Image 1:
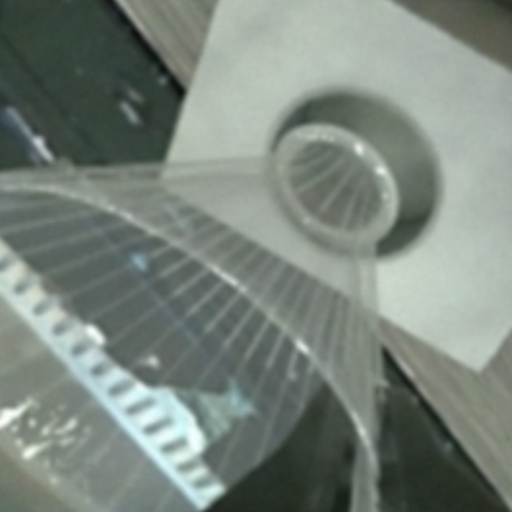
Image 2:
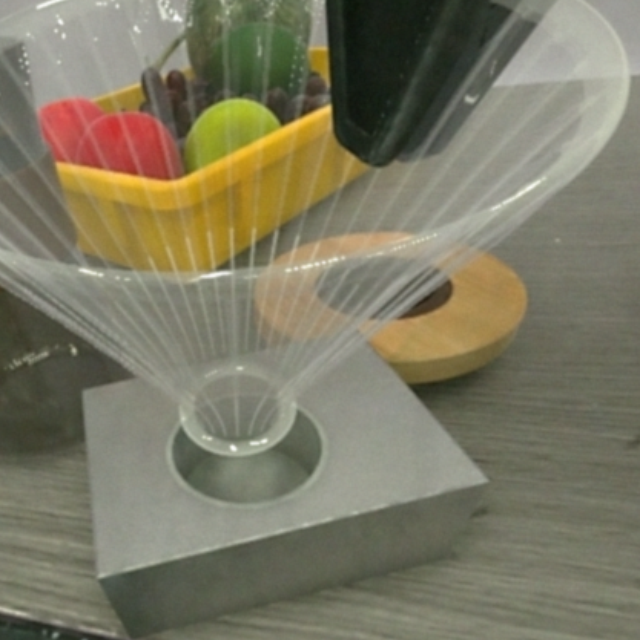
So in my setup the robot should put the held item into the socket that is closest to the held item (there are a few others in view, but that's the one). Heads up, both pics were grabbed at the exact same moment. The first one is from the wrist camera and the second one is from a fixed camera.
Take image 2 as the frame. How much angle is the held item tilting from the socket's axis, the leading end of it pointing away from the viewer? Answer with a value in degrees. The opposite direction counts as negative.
11

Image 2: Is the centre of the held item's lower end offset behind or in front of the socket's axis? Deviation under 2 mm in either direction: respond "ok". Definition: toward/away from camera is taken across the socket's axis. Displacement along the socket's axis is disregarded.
behind
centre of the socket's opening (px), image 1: (351, 180)
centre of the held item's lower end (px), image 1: (336, 185)
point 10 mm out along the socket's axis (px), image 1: (337, 195)
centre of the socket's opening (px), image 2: (245, 444)
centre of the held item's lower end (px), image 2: (236, 408)
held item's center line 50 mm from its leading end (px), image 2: (231, 254)
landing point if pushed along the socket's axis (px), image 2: (238, 437)
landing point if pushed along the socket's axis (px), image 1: (352, 167)

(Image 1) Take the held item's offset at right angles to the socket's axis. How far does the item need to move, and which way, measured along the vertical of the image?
3 mm toward the bottom
